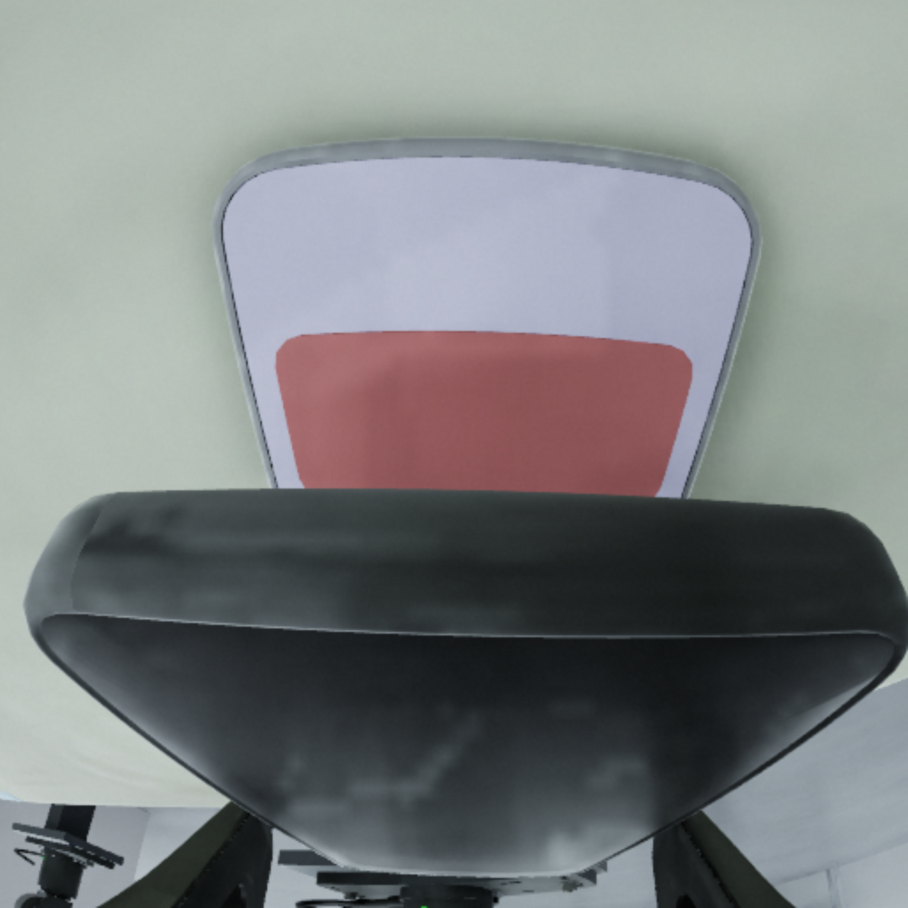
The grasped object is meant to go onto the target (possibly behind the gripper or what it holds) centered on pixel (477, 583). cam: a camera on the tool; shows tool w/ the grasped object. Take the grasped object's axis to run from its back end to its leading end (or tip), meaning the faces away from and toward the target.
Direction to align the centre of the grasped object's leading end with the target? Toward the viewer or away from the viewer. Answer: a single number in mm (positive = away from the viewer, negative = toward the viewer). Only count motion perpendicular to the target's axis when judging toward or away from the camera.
-14.5

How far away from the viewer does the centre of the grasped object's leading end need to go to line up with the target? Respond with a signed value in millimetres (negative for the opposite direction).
-14.5

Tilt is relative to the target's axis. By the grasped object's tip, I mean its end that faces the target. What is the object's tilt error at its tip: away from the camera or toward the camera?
The tip is off by 5.2° toward the camera.

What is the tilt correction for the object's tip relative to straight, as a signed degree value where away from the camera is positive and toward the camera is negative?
+5.2°

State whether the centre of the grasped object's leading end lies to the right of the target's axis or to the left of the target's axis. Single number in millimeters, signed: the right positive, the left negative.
-1.9

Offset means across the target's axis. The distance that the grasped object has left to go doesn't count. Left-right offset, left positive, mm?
1.9 mm
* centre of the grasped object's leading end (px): (463, 786)
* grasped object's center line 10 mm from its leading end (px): (462, 837)
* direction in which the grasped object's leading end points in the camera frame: [0.03, -0.79, 0.61]
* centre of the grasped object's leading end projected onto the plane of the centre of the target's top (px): (467, 625)
